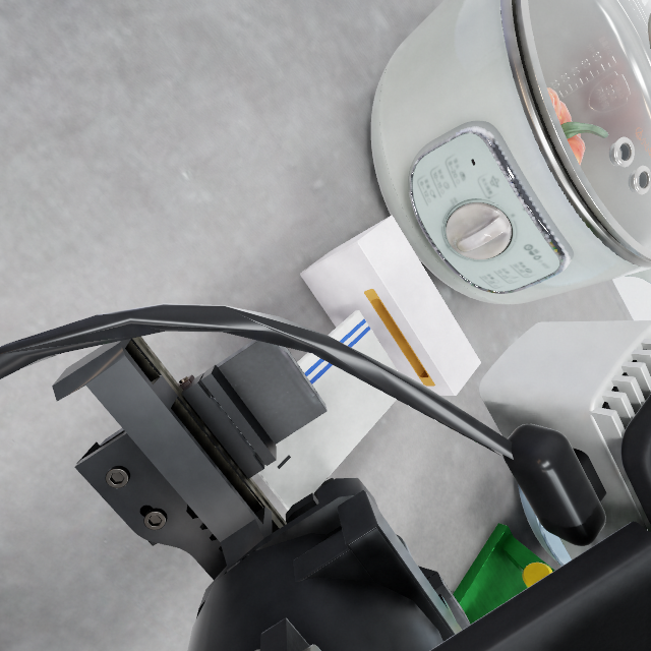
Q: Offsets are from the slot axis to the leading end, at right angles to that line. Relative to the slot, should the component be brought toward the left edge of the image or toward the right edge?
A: It should be brought toward the right edge.
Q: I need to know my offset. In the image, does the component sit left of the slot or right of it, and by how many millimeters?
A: Left of it, 3 mm
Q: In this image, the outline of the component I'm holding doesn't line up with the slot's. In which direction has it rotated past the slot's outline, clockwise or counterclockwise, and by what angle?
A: Clockwise, 2°.
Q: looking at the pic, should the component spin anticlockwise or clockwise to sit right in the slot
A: anticlockwise
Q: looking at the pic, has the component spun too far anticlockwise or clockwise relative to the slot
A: clockwise
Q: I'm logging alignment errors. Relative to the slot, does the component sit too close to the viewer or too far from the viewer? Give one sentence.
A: It sits too close to the viewer.
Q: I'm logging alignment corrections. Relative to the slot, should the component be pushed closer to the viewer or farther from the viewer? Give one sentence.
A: It should be pushed farther from the viewer.
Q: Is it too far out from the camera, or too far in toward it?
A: Too far in toward the camera, 6 mm.
